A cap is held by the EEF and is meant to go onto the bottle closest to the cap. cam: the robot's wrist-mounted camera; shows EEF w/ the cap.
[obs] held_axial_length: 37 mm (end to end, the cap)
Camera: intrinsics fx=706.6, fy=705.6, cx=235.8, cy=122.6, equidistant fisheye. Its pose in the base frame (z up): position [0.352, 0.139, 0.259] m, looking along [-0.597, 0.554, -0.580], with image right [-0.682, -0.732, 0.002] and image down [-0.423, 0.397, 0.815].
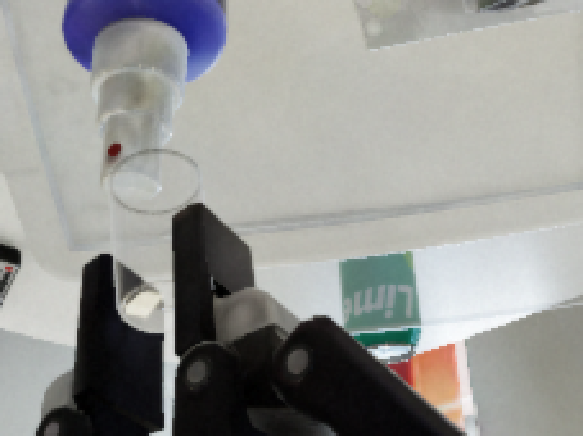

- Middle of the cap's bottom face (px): (155, 182)
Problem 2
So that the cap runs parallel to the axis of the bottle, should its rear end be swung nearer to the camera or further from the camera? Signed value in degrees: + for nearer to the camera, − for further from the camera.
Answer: -14
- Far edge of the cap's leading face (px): (153, 214)
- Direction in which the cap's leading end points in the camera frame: [-0.14, -0.66, 0.74]
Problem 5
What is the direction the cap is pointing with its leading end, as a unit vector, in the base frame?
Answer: [-0.06, 0.25, -0.97]
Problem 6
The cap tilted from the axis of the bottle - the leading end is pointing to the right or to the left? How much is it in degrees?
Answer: Left, 6°
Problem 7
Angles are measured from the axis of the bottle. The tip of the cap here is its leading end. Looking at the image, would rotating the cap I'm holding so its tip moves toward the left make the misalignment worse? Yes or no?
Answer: Yes
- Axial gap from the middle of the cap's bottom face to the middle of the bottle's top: 4 mm
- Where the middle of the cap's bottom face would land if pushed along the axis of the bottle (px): (156, 167)
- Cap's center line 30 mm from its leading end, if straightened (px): (148, 297)
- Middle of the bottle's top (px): (129, 187)
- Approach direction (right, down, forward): [0.00, -0.81, 0.58]
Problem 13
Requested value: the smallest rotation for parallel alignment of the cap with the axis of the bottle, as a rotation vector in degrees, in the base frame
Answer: [-14, -4, 0]
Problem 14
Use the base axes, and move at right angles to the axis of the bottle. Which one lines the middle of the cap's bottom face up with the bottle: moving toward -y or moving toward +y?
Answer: +y
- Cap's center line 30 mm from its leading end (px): (164, 283)
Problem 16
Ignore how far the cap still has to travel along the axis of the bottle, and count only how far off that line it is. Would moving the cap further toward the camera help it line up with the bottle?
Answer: No
